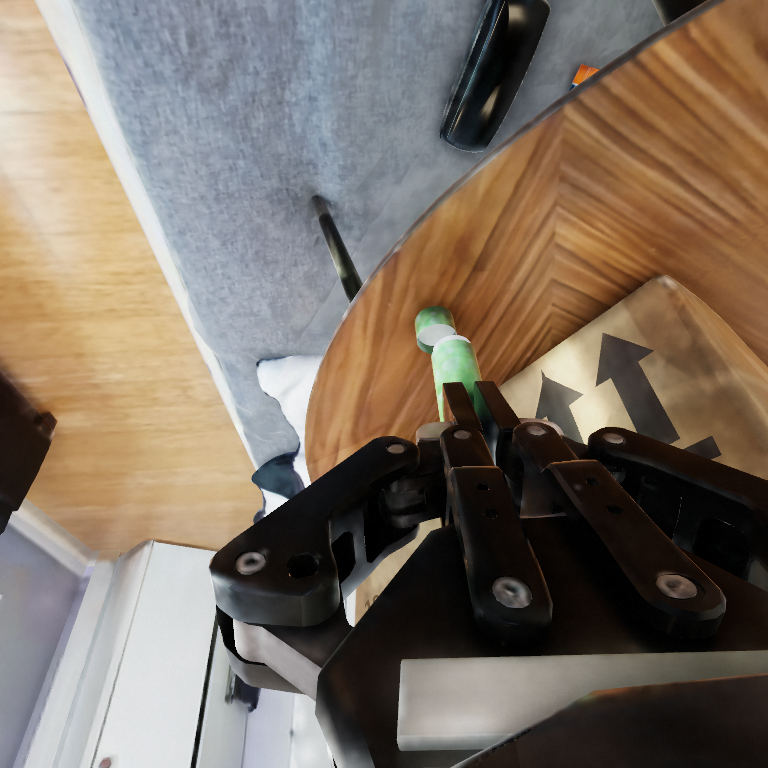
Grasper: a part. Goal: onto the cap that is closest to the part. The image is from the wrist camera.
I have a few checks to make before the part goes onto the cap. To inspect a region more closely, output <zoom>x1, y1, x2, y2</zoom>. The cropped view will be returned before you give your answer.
<zoom>390, 240, 550, 400</zoom>
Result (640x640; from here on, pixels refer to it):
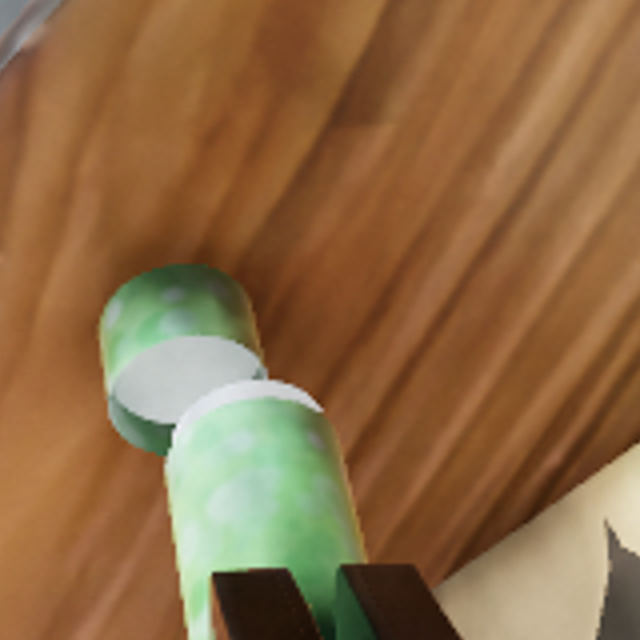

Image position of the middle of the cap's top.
(184, 370)

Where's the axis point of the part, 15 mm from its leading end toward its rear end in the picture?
(267, 535)

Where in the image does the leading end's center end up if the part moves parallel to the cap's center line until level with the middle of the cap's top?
(223, 318)

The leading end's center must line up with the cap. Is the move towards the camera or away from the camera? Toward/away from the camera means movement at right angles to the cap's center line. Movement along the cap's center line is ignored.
Away

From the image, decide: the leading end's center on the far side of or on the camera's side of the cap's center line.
Camera's side

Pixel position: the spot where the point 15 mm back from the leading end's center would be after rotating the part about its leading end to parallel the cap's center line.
(267, 533)

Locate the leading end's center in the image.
(246, 430)

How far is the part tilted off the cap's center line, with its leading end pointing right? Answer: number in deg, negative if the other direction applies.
0

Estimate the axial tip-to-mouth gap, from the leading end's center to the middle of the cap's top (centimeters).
1.83 cm

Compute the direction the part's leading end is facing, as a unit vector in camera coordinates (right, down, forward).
[-0.04, -0.74, 0.67]

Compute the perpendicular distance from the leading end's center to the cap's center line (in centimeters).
0.84 cm
